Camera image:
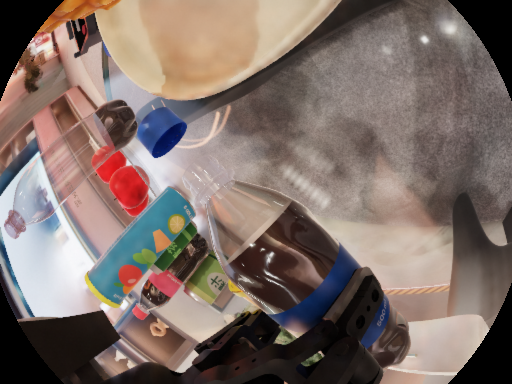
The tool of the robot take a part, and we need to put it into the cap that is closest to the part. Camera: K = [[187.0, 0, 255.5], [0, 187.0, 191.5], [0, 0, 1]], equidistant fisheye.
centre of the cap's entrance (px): [166, 136]
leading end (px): [197, 169]
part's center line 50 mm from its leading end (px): [250, 226]
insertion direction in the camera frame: [-0.71, -0.69, -0.14]
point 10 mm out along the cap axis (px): [175, 146]
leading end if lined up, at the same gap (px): [197, 168]
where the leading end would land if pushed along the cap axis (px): [166, 138]
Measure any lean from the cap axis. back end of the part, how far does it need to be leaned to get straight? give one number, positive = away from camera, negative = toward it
+14°
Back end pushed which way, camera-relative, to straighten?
Away from the camera.
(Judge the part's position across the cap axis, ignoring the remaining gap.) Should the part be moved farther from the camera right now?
No
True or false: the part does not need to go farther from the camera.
True
